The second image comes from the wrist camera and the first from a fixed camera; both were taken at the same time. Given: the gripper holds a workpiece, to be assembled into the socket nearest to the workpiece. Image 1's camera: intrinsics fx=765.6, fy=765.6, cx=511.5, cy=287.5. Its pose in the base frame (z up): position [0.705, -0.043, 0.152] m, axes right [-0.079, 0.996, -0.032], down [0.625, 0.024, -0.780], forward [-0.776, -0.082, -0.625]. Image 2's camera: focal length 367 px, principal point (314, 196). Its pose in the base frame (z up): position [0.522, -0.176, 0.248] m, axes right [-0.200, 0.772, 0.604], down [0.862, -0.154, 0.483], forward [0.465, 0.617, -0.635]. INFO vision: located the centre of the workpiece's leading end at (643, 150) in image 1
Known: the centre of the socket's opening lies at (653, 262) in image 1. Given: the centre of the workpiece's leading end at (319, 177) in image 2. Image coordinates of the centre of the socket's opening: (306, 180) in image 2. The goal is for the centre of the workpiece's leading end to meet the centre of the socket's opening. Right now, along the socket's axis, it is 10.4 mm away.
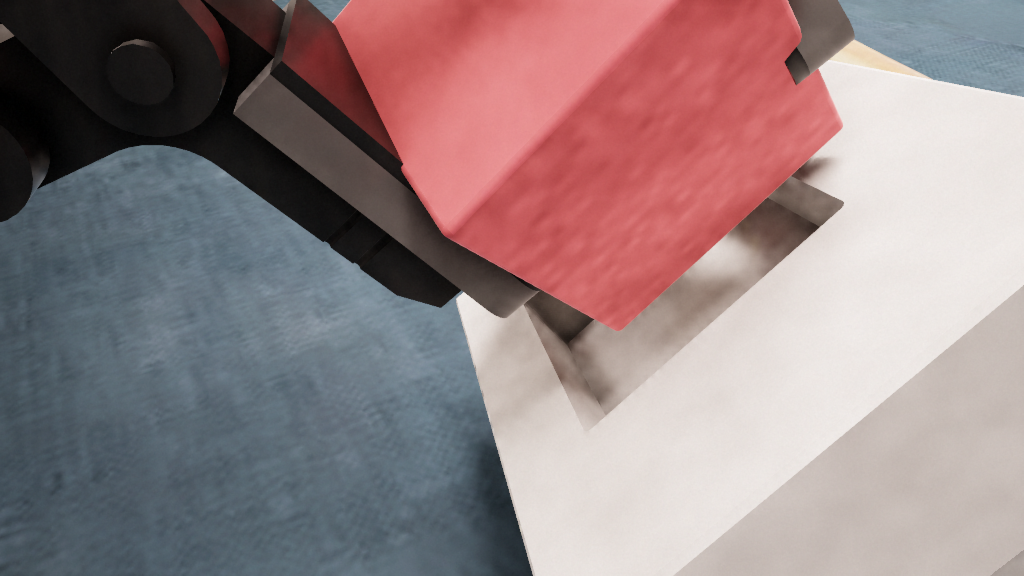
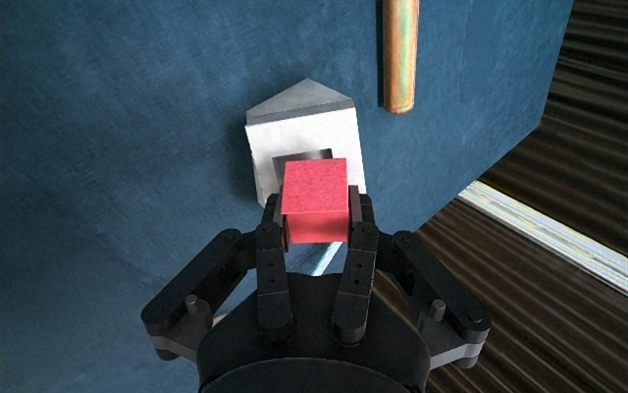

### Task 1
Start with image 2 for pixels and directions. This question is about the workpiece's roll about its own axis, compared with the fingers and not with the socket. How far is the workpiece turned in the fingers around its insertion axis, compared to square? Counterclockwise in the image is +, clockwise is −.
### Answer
6°

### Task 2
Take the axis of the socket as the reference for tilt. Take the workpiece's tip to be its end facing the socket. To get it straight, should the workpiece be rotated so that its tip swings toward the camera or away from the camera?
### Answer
Away from the camera

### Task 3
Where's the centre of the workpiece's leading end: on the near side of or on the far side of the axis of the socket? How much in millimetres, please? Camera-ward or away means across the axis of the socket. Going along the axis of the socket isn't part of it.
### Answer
Near side, 7.3 mm

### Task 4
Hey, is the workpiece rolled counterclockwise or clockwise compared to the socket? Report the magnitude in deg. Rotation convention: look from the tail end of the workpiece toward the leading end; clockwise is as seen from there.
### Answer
Clockwise, 4 deg

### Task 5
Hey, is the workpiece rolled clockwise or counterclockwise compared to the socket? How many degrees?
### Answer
Clockwise, 4 deg
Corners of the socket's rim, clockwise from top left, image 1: (522, 302), (703, 134), (847, 203), (585, 433)
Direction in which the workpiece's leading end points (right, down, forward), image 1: [0.55, 0.29, 0.79]
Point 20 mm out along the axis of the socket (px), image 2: (305, 193)
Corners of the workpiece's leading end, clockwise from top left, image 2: (285, 160), (346, 157), (349, 192), (295, 194)
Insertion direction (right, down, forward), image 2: [0.03, -0.43, 0.90]
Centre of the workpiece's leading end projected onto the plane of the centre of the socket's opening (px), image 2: (319, 170)
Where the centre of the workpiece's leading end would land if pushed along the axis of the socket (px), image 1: (689, 204)
